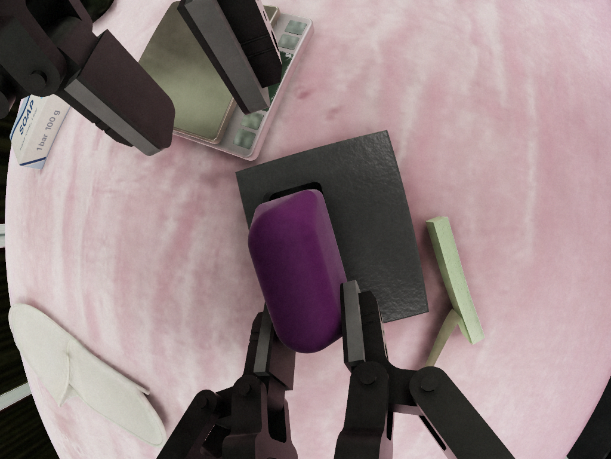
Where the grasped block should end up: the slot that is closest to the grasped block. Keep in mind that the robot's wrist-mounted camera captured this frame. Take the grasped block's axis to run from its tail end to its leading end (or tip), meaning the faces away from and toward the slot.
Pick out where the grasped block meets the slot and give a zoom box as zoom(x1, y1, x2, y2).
zoom(200, 140, 450, 390)
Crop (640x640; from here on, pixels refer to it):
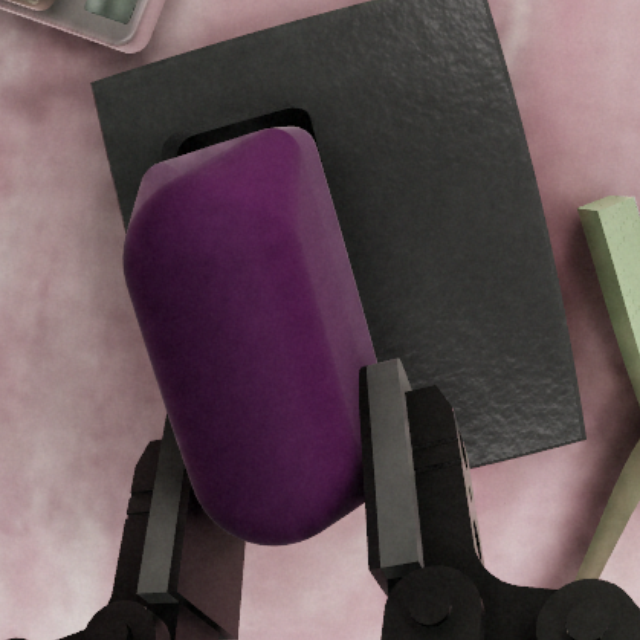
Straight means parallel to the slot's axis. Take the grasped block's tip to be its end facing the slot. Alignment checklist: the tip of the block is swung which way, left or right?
right
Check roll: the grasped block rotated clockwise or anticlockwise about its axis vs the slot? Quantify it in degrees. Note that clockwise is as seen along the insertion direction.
anticlockwise, 1.4°
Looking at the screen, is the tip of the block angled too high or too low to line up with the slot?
Too high
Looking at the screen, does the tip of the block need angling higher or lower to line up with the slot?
Lower
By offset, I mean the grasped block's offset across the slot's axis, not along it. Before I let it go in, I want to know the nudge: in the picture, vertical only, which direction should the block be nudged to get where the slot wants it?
Up
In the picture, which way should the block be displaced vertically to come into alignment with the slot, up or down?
Up
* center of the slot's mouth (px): [270, 283]
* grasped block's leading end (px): [286, 309]
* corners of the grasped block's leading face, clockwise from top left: [169, 162], [309, 119], [401, 450], [266, 474]
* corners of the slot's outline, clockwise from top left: [155, 137], [304, 95], [386, 428], [238, 457]
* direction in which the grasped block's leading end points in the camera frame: [0.22, -0.15, 0.96]
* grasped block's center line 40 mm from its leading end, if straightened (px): [245, 359]
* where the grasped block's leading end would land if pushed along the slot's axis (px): [292, 303]
